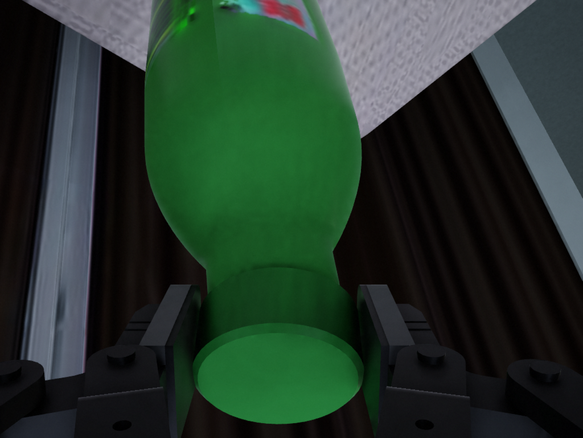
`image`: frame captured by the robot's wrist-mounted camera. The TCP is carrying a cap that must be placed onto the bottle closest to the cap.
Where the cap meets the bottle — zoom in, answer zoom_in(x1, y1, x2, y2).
zoom_in(190, 190, 410, 410)
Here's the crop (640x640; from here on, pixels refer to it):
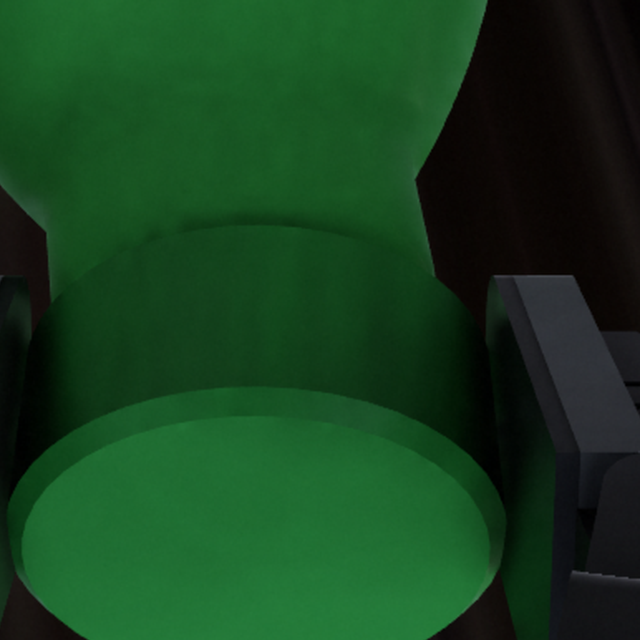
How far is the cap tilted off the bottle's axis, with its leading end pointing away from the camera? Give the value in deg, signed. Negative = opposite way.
10
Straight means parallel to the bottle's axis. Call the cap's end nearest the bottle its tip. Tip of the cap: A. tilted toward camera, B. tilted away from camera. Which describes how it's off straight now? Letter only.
B
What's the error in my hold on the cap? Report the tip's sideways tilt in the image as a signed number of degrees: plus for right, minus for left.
7°
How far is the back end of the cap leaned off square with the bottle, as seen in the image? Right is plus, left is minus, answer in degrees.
-7°
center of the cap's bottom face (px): (258, 383)
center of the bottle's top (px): (249, 331)
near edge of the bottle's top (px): (234, 228)
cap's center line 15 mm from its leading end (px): (256, 532)
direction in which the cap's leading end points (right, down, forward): [0.00, -0.68, 0.74]
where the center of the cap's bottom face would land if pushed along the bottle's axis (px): (251, 333)
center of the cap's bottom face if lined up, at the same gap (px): (256, 382)
